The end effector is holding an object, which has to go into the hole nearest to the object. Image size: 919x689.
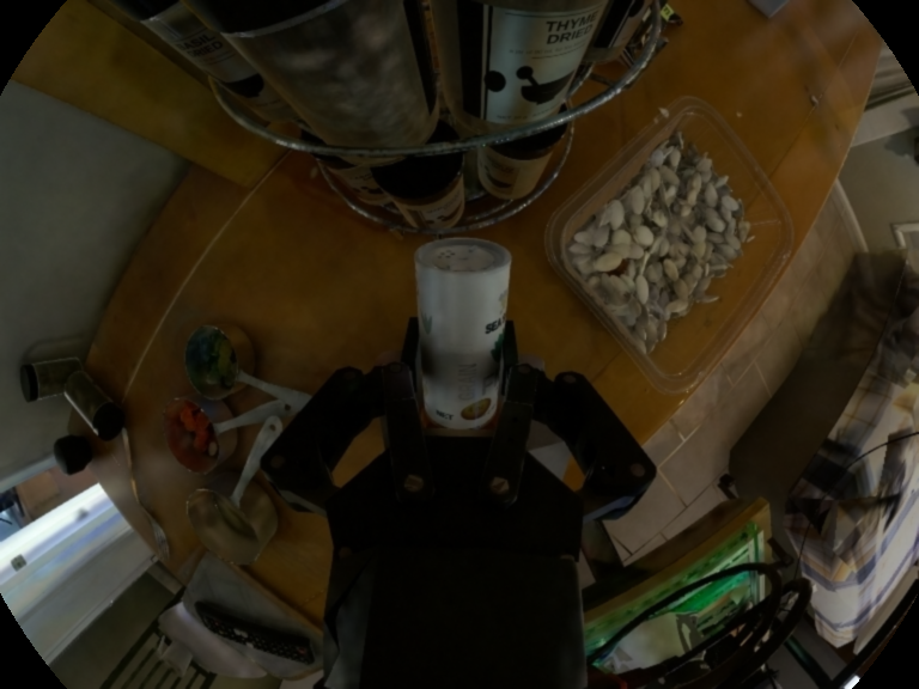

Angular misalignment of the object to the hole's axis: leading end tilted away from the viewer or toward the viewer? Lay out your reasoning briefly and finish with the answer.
If it were straight, the object would be seen about 48° from end-on
It's seen about 44° from end-on
Its rear end leans 48 - 44 = 4° toward the viewer, so its leading end points away from the viewer
Answer: Away
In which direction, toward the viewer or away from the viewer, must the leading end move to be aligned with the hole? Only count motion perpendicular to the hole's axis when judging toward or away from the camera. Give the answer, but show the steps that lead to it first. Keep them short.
Leading end at x=460, y=405, hole at x=461, y=413
Gap along the axis ≈ 1.6 mm
Pushed straight in, it lands at x=460, y=407
Its miss has a component of 6.1 px away from the viewer
Scale that way ≈ 1.19 px/mm
Offset = 6.1 / 1.19 = 5.1 mm
Answer: Toward
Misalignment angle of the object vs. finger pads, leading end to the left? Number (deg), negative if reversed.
0
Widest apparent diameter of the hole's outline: 81 px
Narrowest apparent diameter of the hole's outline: 55 px
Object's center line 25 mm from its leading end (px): x=461, y=371
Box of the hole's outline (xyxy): [421, 388, 501, 443]
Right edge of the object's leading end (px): x=496, y=405
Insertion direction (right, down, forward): [-0.01, 0.85, 0.53]
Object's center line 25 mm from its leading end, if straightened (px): x=461, y=369
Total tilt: 4°
